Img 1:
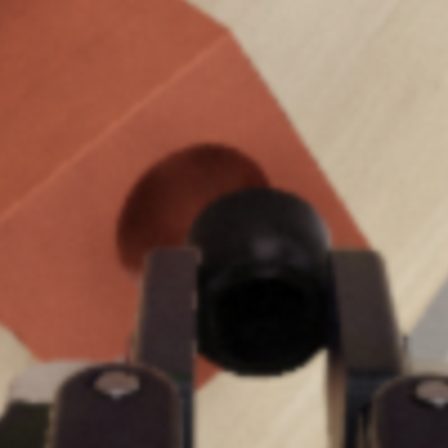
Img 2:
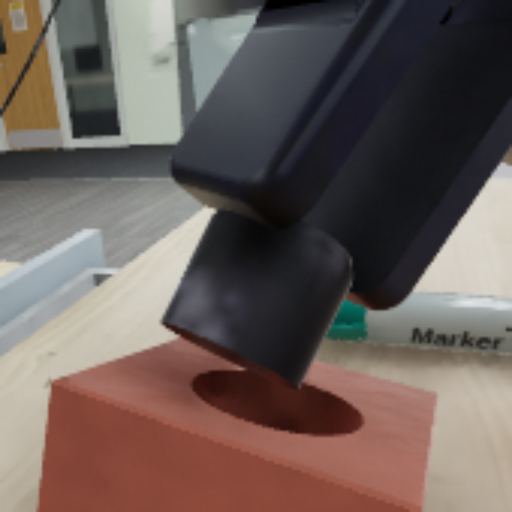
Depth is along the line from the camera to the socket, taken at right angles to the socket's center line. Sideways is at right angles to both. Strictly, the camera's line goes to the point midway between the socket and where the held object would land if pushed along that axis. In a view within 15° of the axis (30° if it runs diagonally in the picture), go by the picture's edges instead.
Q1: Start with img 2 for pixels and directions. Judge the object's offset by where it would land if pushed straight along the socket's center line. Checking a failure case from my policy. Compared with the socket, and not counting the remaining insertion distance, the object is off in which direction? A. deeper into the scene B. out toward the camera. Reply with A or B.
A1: B
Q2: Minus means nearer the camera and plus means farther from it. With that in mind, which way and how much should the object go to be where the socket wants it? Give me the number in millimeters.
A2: +2.2 mm
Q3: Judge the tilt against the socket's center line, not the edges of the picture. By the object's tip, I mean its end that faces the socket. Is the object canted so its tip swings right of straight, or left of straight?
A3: Left
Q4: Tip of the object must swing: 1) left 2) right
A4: 2
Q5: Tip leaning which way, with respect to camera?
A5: Toward the camera.
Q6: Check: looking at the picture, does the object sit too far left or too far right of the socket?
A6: Too far left
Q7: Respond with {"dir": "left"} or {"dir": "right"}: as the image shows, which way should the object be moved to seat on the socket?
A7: {"dir": "right"}
